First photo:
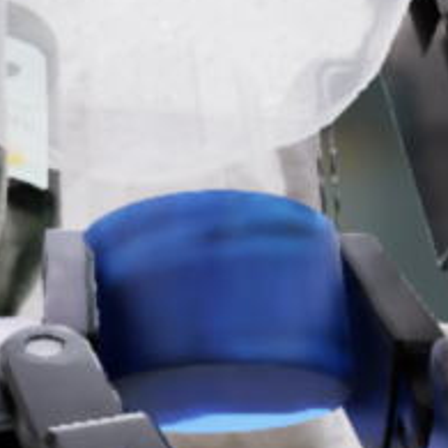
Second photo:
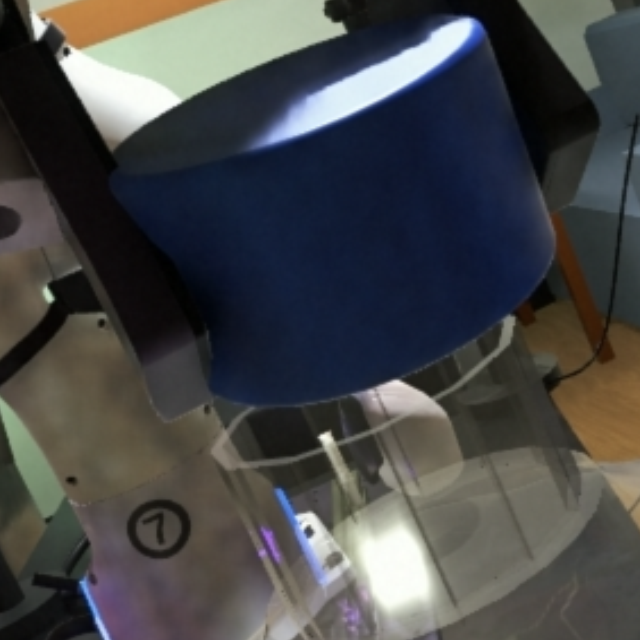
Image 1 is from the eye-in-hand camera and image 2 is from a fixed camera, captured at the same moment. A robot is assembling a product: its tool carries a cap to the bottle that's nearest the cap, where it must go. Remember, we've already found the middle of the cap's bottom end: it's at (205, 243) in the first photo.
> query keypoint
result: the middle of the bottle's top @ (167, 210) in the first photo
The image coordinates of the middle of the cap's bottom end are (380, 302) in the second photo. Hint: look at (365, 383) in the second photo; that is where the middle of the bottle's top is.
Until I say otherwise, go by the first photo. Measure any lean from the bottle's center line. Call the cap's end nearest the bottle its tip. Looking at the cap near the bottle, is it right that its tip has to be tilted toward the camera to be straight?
No
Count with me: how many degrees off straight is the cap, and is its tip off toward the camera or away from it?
9.7 degrees, toward the camera.
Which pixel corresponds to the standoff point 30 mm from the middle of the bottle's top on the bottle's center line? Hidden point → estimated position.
(185, 373)
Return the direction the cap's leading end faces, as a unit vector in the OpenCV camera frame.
[0.00, -0.90, 0.43]
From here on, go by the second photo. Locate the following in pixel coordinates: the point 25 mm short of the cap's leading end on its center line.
(293, 98)
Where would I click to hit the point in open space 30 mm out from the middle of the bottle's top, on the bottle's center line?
(253, 133)
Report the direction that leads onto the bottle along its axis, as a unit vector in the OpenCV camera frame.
[0.37, 0.91, 0.20]
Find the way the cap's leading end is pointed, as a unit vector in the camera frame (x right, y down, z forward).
[0.32, 0.87, 0.37]
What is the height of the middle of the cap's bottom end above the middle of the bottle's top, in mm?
7 mm
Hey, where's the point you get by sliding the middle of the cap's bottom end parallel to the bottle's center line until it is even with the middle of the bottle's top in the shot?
(405, 360)
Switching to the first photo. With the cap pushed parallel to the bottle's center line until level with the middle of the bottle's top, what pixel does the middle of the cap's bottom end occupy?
(200, 207)
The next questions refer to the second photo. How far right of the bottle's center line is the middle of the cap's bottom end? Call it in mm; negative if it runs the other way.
5
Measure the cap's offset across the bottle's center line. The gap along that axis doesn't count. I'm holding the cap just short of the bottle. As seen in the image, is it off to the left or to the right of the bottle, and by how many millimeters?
To the right, 5 mm
